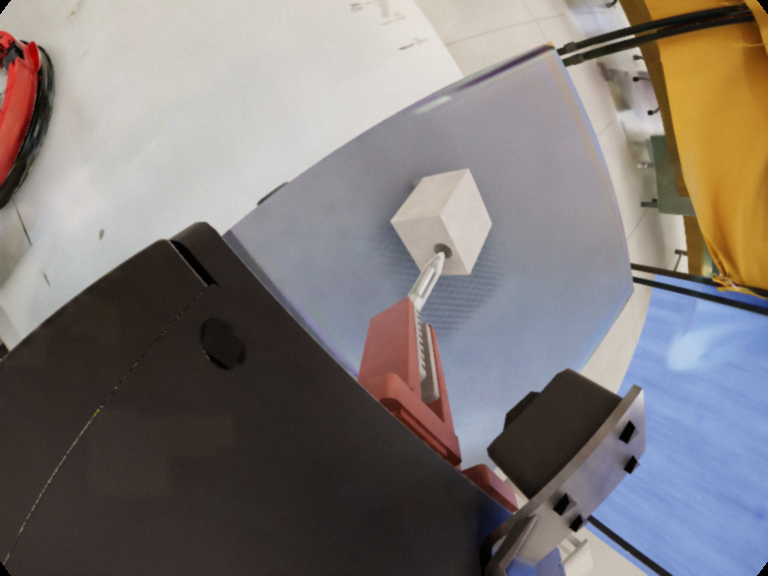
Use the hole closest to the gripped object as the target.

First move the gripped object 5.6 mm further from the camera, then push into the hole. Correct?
No. Swing the gripped object's tail end 6° further from the camera, pivoting on its leading end. Then make that move, and guide it straight in.
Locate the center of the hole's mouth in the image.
[442, 251]
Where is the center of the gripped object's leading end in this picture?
[442, 252]
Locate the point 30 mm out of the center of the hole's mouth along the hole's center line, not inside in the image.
[419, 292]
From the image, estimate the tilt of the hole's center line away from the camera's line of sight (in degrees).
50
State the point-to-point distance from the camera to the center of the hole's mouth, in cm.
17.6 cm
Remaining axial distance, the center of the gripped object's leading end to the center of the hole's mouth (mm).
5.6 mm
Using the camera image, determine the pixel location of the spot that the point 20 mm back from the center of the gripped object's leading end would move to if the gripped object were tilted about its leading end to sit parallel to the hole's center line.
[427, 280]
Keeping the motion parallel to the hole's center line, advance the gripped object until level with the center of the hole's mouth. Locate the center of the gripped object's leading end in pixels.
[446, 245]
